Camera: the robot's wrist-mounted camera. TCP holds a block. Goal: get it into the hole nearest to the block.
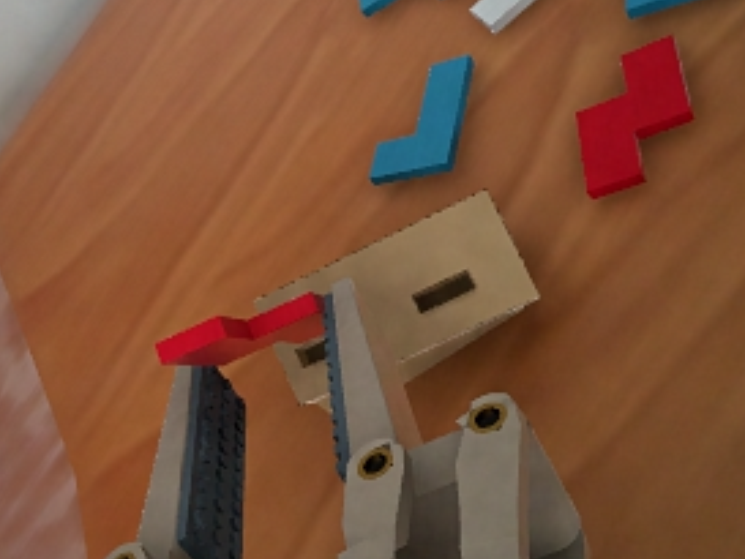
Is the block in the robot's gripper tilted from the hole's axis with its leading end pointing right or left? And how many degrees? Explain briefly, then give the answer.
Leading end at (324, 324)
30 mm back along its center line: (282, 315)
If it were straight, that would be at (301, 318)
The difference has a component of 19.6 px left
At about 4.79 px/mm, that's 19.6 / 4.79 = 4.1 mm
Its back end leans asin(4.1 / 30) = 8° that way, so its leading end points right
=> 8° right
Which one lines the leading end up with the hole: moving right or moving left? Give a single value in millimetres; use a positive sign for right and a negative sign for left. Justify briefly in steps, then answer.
Leading end at (324, 324), hole at (325, 346)
Gap along the axis ≈ 19.3 mm
Pushed straight in, it lands at (335, 326)
Its miss has a component of 10.0 px right
Scale that way ≈ 3.84 px/mm
Offset = 10.0 / 3.84 = 2.6 mm
=> -2.6
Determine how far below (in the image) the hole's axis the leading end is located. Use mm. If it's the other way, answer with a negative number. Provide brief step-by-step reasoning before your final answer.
Leading end at (324, 324), hole at (325, 346)
Gap along the axis ≈ 19.3 mm
Pushed straight in, it lands at (335, 326)
Its miss has a component of 19.9 px toward the top of the picture
Scale that way ≈ 3.88 px/mm
Offset = 19.9 / 3.88 = 5.1 mm
=> -5.1
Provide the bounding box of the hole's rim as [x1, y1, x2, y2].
[294, 324, 357, 368]
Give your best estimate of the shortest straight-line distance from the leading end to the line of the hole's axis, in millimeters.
5.7
